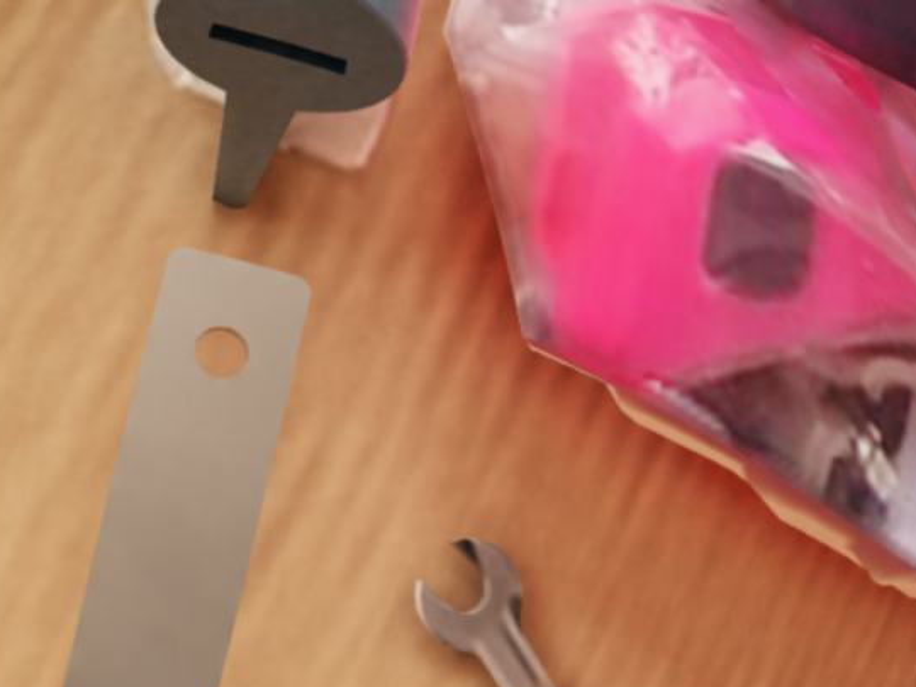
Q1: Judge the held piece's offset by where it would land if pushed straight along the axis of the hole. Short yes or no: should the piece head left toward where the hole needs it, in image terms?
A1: Yes

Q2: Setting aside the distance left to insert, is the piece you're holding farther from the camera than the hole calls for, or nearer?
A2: Nearer

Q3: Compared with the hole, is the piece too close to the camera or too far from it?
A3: Too close

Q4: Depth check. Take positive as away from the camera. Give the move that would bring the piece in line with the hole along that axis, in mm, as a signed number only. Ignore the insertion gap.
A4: +5

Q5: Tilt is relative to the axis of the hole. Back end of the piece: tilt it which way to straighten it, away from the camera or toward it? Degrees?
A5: Away from the camera, 3.8°

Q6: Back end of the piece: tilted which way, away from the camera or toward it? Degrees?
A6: Toward the camera, 3.8°
